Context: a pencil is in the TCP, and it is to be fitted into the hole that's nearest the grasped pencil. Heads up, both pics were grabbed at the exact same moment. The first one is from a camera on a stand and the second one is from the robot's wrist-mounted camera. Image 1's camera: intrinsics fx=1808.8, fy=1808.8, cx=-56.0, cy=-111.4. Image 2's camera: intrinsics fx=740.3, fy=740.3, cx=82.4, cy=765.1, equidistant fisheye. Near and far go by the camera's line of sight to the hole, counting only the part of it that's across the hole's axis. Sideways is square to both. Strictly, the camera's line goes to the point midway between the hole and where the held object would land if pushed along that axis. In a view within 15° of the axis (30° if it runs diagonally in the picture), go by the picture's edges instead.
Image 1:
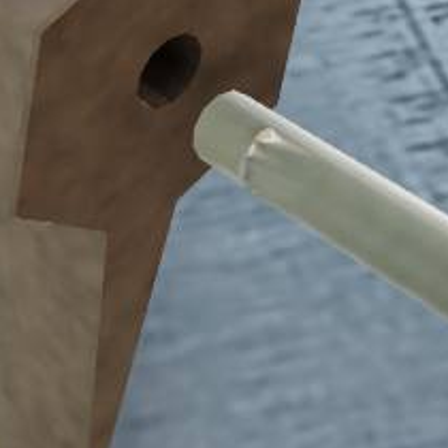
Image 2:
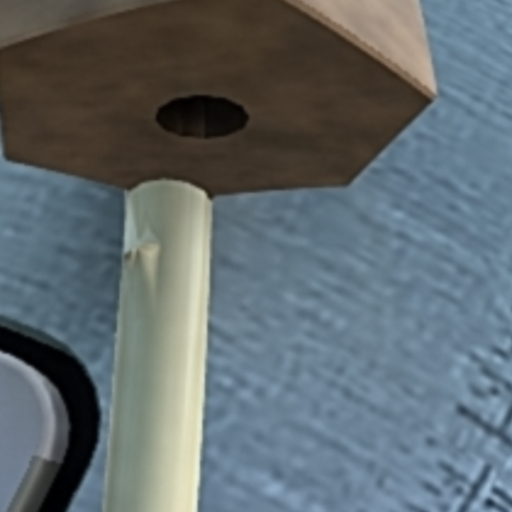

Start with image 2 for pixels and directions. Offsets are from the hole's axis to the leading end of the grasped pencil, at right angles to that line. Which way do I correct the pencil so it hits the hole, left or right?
right
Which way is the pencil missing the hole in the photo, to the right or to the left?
It's missing it to the left.
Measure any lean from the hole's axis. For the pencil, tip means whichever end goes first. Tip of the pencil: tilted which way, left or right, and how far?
3° to the right
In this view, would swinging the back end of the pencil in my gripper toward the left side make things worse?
Yes
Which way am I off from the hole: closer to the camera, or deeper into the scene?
Closer to the camera.
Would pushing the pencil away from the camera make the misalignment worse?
No
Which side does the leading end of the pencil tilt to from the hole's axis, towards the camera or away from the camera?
Away
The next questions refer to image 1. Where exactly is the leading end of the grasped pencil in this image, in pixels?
(223, 127)
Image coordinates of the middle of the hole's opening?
(169, 71)
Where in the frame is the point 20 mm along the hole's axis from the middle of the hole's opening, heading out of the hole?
(314, 177)
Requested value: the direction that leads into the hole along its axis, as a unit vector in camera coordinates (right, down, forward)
[-0.60, -0.44, 0.67]
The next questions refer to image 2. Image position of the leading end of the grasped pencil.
(168, 202)
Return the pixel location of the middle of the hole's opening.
(202, 117)
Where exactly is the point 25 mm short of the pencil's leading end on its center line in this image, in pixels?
(153, 452)
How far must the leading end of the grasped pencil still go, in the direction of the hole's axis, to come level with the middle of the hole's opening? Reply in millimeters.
11.1 mm
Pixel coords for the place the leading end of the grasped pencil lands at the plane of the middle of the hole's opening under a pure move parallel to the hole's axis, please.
(165, 106)
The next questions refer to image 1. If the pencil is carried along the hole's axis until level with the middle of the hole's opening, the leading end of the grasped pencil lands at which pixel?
(145, 69)
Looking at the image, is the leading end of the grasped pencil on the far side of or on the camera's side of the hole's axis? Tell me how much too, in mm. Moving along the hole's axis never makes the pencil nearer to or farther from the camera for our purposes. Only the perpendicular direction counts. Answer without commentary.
Camera's side, 3.9 mm
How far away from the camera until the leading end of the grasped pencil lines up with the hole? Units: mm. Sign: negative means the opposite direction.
3.9
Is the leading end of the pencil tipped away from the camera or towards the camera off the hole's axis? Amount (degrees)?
Away, 10°
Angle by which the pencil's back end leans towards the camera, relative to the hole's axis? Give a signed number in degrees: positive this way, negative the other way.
10
